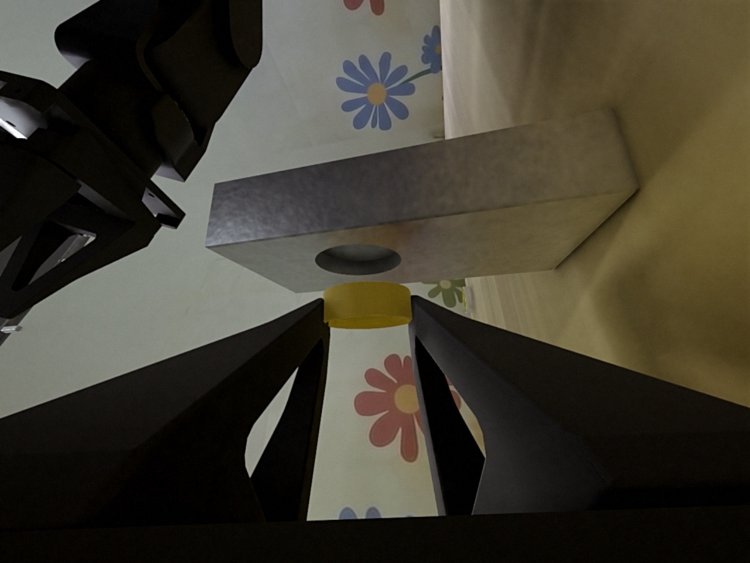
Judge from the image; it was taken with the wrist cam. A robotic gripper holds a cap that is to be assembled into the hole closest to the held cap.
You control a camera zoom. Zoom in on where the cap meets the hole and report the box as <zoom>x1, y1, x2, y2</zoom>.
<zoom>280, 220, 460, 400</zoom>
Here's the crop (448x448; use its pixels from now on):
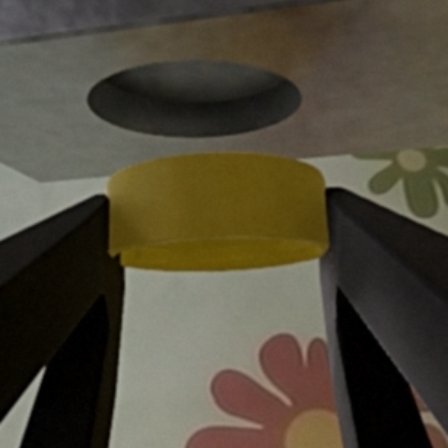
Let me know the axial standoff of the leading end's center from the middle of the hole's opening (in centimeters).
1.2
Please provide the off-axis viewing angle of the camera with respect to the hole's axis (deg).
69.0
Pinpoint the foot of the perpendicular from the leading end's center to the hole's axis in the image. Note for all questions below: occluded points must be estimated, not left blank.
(196, 184)
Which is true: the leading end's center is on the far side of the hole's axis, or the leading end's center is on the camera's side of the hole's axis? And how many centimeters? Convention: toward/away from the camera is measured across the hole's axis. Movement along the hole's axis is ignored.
0.2 cm to the camera's side
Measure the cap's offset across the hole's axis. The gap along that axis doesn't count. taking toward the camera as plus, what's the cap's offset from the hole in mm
+2 mm
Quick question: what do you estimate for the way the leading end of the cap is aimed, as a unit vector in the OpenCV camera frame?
[-0.04, -0.96, 0.29]
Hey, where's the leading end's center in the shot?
(215, 180)
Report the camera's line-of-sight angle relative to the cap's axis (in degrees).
75.4
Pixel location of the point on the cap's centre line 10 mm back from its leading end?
(218, 254)
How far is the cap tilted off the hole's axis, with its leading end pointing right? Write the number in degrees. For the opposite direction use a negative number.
-0.8
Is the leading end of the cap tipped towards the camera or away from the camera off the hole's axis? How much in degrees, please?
0.3° towards
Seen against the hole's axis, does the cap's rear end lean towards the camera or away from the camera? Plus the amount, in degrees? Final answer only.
0.3° away
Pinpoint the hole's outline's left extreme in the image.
(88, 105)
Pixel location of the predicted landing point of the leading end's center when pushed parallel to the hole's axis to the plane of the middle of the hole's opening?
(214, 99)
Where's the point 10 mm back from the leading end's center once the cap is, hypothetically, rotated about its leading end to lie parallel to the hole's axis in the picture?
(217, 254)
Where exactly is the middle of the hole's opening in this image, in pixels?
(195, 104)
